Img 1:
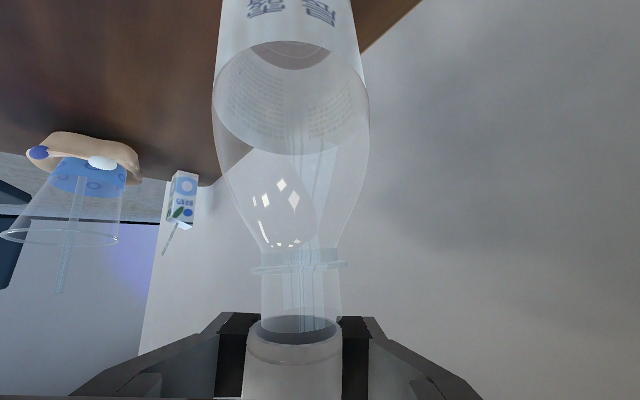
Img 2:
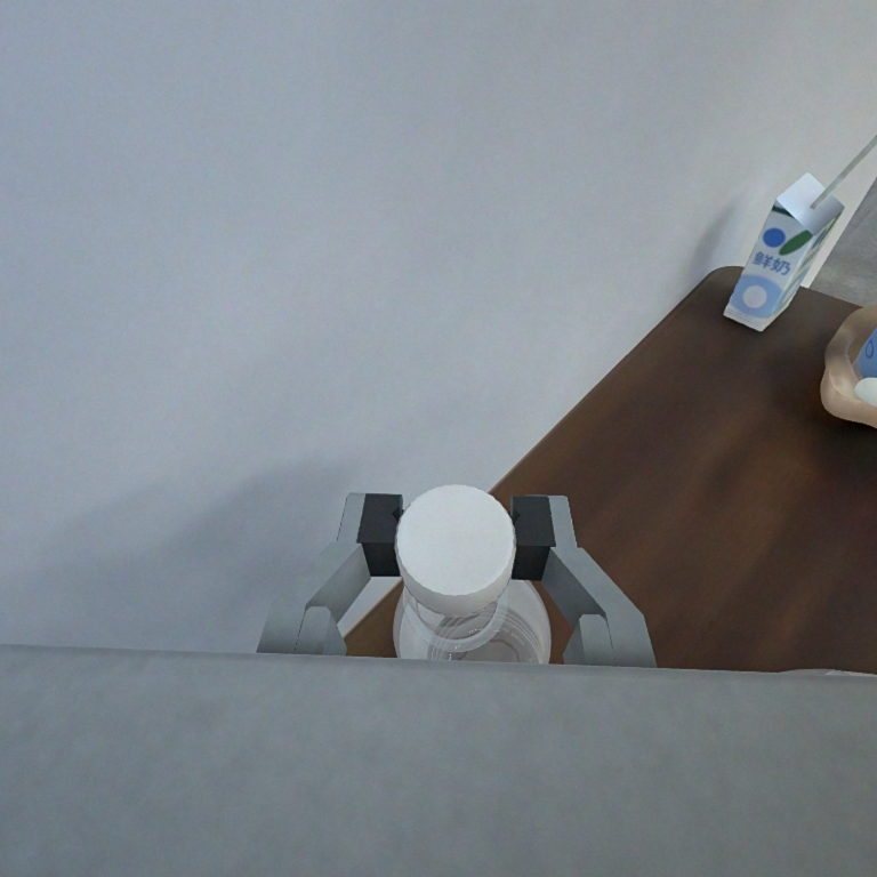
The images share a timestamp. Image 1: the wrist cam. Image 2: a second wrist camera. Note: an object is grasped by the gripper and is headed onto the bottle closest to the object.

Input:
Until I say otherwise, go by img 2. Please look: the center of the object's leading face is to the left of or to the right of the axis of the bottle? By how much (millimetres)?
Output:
4 mm right
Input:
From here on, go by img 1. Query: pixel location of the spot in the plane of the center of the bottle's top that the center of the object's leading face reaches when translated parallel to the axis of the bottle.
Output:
(294, 270)
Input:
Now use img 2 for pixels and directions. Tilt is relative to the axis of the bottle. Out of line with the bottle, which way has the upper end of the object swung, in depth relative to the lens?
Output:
Toward the lens
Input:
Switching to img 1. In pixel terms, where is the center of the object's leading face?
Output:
(296, 326)
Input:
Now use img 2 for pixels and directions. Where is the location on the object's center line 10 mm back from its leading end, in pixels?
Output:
(455, 547)
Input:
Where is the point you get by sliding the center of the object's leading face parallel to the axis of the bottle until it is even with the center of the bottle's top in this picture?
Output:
(462, 580)
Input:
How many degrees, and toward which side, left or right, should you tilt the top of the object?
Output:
5.5 degrees, left
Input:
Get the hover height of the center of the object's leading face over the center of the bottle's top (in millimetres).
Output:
18
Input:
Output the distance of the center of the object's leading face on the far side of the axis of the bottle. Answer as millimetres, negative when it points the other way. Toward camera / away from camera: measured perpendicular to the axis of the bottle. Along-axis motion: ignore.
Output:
3
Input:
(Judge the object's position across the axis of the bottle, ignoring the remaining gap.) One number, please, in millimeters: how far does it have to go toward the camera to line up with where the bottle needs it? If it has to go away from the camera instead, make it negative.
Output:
+3 mm
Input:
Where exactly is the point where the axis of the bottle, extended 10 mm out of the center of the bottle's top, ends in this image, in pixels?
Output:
(450, 583)
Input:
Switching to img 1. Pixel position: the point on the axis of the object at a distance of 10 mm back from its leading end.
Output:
(294, 362)
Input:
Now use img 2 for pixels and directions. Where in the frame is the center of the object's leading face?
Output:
(455, 560)
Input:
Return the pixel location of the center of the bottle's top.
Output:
(454, 592)
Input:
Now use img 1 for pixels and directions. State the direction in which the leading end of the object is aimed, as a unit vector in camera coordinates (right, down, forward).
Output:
[0.03, -0.96, 0.29]
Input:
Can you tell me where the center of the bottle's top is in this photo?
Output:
(300, 270)
